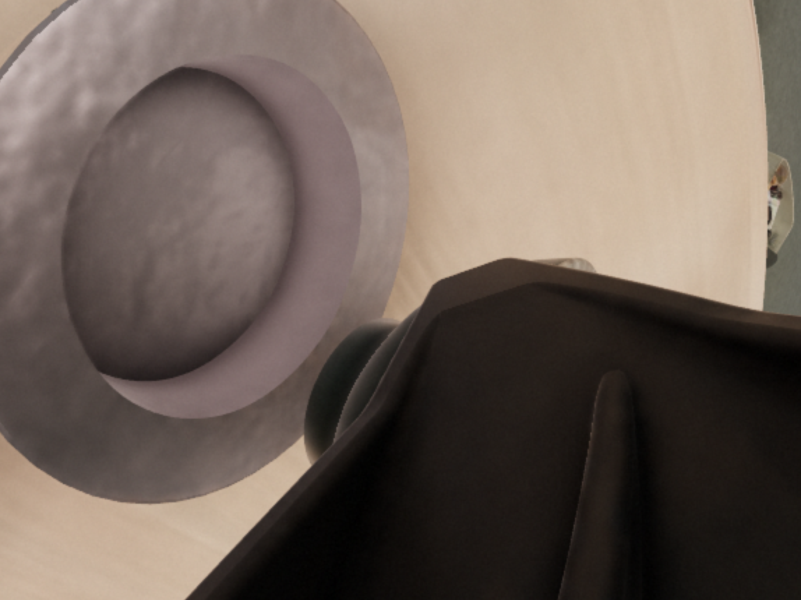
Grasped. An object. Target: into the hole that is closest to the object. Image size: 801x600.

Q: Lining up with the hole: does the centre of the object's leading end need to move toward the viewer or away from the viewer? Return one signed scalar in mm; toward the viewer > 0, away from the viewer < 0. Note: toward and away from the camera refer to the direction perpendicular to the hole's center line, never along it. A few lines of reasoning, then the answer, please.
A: Leading end at (365, 400), hole at (240, 242)
Gap along the axis ≈ 17.0 mm
Pushed straight in, it lands at (305, 372)
Its miss has a component of 107.0 px away from the viewer
Scale that way ≈ 3.62 px/mm
Offset = 107.0 / 3.62 = 29.6 mm
Answer: 29.6
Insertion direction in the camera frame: [-0.80, -0.36, 0.47]
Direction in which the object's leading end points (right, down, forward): [-0.79, -0.37, 0.48]
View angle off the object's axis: 57 degrees
